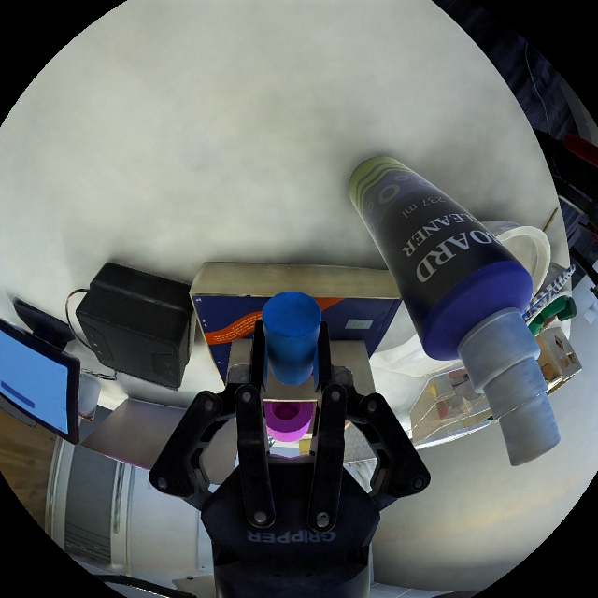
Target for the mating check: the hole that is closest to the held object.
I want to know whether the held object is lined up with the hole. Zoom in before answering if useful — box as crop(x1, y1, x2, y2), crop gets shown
crop(210, 270, 390, 450)
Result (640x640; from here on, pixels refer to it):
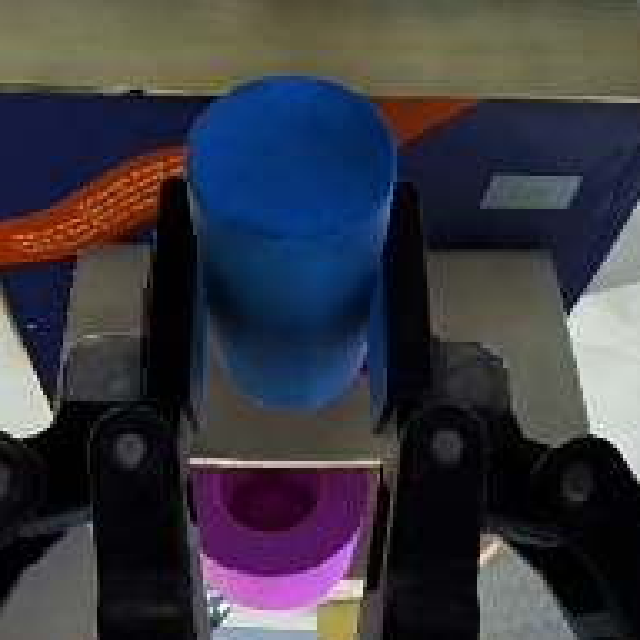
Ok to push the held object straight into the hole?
Not yet. Tilt the held object's rear end 3° to the far side, pivoting on its leading end. Shift the held object 5.7 mm left and 4.9 mm to the far side. Then push it straight in.
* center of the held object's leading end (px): [291, 340]
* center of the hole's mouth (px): [270, 484]
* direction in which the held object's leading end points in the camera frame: [-0.02, 0.66, 0.75]
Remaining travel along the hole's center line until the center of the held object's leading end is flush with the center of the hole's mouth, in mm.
Can't tell exactly at this size: roughly 98 to 125 mm. A closer look would help.
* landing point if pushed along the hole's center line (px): [289, 498]
